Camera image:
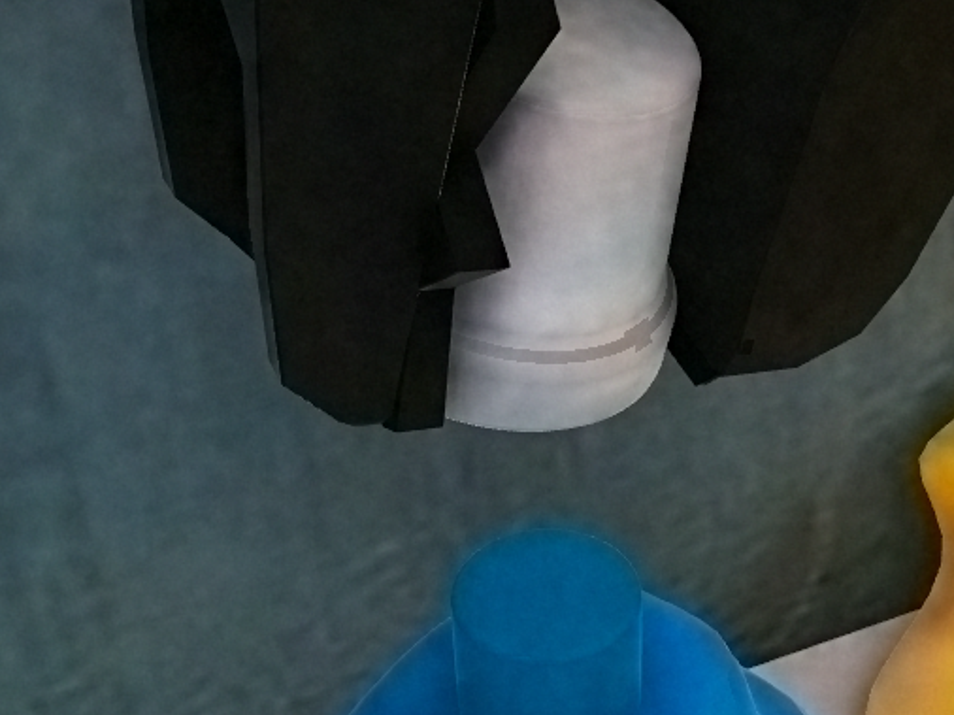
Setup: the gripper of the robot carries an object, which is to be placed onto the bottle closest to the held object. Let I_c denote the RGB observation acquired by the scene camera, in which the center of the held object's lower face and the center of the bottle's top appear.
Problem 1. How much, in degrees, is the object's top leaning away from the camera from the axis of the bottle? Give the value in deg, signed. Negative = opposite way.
0

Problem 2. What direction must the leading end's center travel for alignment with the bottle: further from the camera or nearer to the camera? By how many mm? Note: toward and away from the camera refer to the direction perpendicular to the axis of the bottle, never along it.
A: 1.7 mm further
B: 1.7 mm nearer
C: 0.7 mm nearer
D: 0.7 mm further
D

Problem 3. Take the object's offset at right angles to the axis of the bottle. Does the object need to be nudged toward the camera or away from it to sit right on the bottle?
Away from it

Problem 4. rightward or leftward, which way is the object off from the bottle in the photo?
leftward
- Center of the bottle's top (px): [545, 590]
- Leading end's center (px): [491, 320]
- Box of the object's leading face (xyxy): [317, 215, 661, 436]
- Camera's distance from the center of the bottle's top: 18.0 cm
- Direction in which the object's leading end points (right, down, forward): [-0.26, 0.71, 0.66]
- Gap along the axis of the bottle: 28.0 mm
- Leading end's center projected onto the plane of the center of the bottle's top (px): [506, 598]
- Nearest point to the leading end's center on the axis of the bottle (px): [536, 312]
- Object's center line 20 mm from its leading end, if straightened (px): [479, 76]
